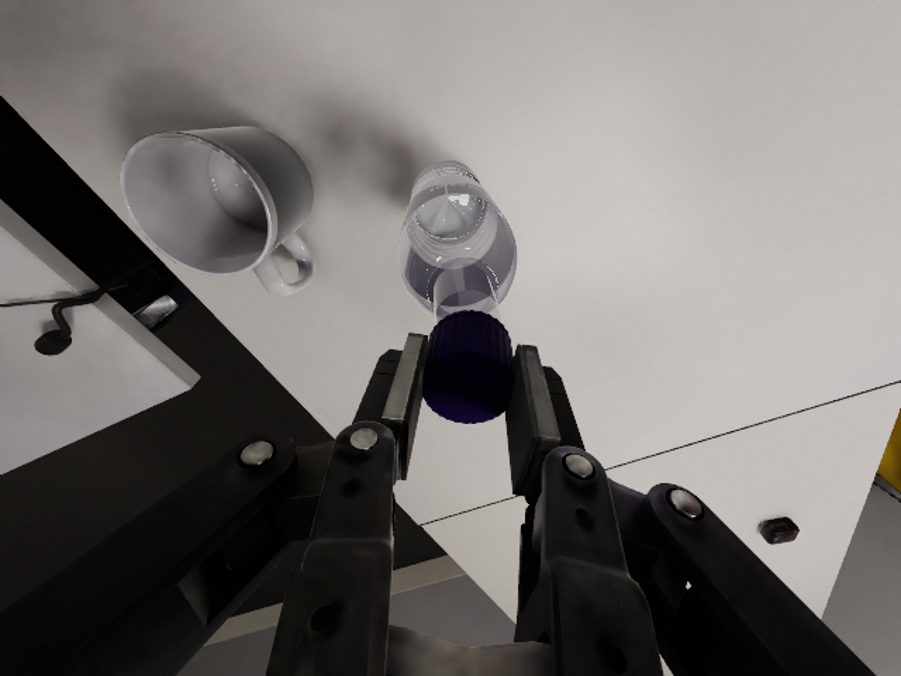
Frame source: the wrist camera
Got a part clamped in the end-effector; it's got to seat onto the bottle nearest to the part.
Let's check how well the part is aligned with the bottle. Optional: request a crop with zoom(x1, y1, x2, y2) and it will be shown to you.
zoom(340, 200, 590, 450)
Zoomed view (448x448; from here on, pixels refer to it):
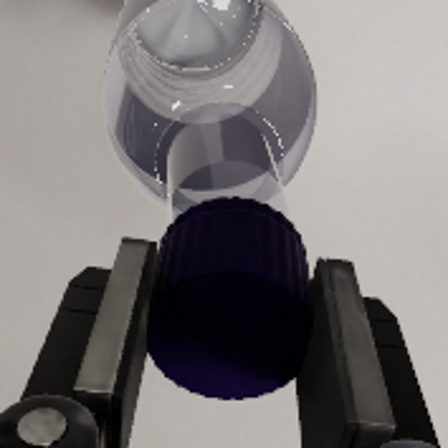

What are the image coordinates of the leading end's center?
[231, 259]

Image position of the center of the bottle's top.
[219, 166]

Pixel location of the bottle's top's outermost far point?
[228, 221]

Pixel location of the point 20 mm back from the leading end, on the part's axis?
[229, 322]

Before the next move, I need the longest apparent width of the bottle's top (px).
132 px

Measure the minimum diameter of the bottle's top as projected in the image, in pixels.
117 px

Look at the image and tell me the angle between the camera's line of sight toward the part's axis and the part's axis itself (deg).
34°

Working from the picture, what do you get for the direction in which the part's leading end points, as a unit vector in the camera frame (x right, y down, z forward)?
[0.07, -0.54, 0.84]

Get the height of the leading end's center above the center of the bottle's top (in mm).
30.8 mm

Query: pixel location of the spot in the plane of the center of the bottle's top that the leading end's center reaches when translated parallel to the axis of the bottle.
[220, 188]

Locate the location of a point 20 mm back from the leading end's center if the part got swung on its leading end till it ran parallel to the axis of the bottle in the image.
[242, 323]

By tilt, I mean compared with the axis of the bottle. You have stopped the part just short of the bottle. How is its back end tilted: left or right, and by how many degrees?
Left, 6°

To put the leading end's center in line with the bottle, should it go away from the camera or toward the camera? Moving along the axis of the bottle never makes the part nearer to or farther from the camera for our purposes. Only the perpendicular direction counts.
Toward

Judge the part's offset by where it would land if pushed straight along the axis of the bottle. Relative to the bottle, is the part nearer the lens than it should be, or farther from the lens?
Farther

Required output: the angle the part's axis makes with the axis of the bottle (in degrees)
6°
